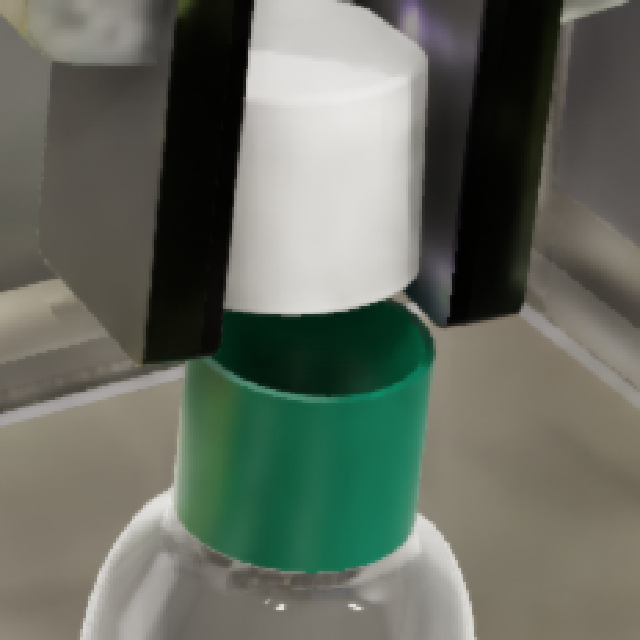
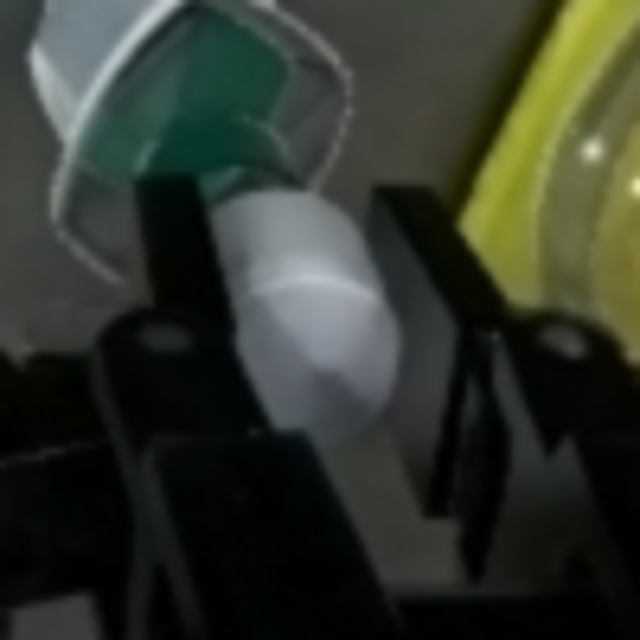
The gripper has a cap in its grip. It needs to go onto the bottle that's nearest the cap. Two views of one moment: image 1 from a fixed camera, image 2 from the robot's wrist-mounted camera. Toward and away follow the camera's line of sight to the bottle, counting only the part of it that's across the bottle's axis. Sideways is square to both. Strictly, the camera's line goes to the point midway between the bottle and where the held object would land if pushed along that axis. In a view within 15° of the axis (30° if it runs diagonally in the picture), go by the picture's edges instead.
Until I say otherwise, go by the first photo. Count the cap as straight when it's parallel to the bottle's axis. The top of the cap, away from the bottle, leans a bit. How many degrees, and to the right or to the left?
3.7° to the left

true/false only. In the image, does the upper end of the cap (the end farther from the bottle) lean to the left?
true

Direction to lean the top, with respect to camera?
Toward the camera.

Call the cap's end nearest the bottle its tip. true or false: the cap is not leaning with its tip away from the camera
true

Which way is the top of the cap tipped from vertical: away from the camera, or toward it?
away

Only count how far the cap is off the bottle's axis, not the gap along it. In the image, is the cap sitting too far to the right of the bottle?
No
